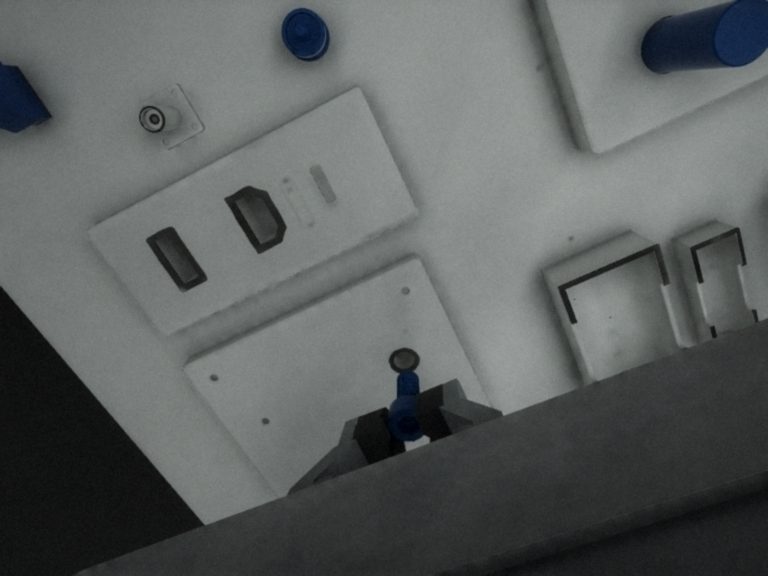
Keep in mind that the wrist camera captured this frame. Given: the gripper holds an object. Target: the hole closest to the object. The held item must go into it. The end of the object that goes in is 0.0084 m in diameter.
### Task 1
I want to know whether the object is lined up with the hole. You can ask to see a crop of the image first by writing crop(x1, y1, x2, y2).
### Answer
crop(330, 300, 460, 430)
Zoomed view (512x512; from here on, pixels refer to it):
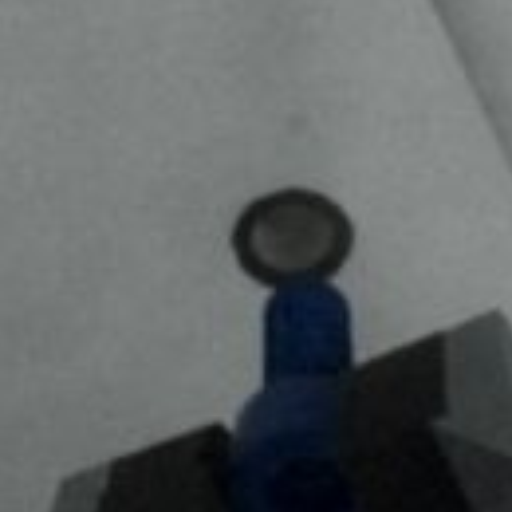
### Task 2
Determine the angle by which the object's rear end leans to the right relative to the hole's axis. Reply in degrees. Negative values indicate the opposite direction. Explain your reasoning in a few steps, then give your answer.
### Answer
Leading end at [306, 313]
20 mm back along its center line: [307, 433]
If it were straight, that would be at [322, 440]
The difference has a component of 14.5 px to the left
At about 11.61 px/mm, that's 14.5 / 11.61 = 1.2 mm
Its rear end leans asin(1.2 / 20) = 3° that way, so its leading end points to the right
Answer: -3
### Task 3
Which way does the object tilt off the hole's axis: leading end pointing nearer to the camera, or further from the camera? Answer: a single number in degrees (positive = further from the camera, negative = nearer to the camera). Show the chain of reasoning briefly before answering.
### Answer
Leading end at [306, 313]
20 mm back along its center line: [307, 433]
If it were straight, that would be at [322, 440]
The difference has a component of 8.0 px nearer to the camera
At about 9.66 px/mm, that's 8.0 / 9.66 = 0.8 mm
Its rear end leans asin(0.8 / 20) = 2° that way, so its leading end points further from the camera
Answer: 2
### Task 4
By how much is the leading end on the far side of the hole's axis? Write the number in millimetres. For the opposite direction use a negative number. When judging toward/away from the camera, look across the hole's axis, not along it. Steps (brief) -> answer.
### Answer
Leading end at [306, 313], hole at [292, 240]
Gap along the axis ≈ 22.1 mm
Pushed straight in, it lands at [293, 200]
Its miss has a component of 39.4 px nearer to the camera
Scale that way ≈ 8.14 px/mm
Offset = 39.4 / 8.14 = 4.8 mm
Answer: -4.8
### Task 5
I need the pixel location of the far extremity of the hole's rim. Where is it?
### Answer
[296, 275]
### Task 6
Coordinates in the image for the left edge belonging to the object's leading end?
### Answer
[263, 317]
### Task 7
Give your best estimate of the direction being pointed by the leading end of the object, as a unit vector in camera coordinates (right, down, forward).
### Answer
[0.05, -0.34, 0.94]
